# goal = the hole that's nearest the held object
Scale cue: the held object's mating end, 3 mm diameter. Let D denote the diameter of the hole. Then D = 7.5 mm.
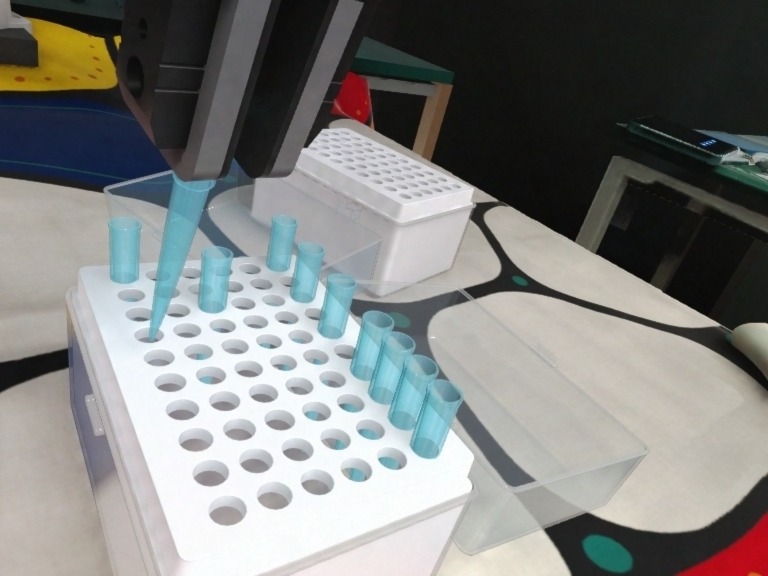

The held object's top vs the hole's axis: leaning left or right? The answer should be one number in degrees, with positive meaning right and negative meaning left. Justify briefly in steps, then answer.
Lower end at (151, 338)
50 mm back along its center line: (191, 186)
If it were straight, that would be at (164, 154)
The difference has a component of 28.8 px right
At about 5.0 px/mm, that's 28.8 / 5.0 = 5.8 mm
Its top leans asin(5.8 / 50) = 7° that way, so its lower end points left
So: 7

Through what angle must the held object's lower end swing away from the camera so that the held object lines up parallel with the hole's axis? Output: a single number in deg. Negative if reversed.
-14
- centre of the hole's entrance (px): (159, 357)
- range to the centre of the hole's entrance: 16.8 cm
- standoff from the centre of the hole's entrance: 6.8 mm
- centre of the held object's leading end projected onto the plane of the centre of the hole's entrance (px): (150, 359)
